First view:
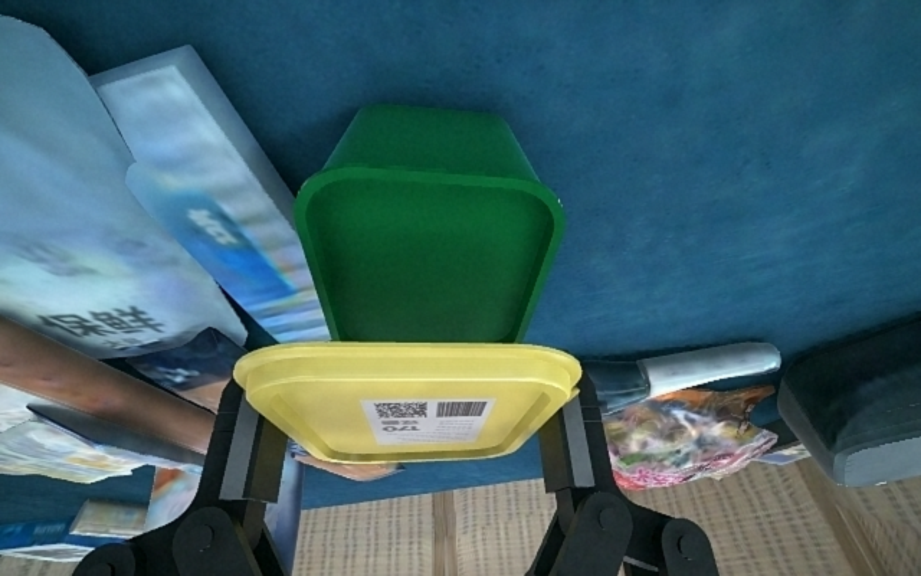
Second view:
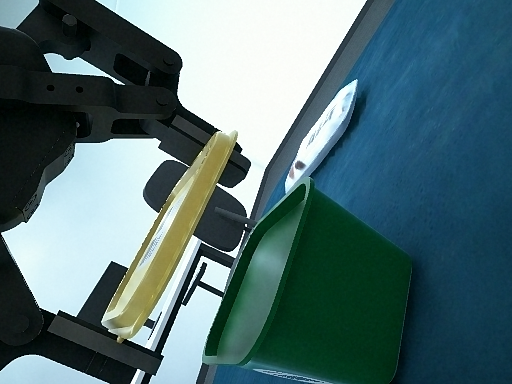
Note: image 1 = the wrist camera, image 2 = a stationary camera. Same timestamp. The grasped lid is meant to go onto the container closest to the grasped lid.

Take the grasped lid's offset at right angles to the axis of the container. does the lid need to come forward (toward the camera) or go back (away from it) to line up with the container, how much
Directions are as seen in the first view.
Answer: forward, 9.7 mm
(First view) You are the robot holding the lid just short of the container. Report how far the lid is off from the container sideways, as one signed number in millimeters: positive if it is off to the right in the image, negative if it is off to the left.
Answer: -3.4 mm
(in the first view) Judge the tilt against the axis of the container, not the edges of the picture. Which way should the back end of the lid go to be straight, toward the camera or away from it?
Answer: Toward the camera, by 8°.
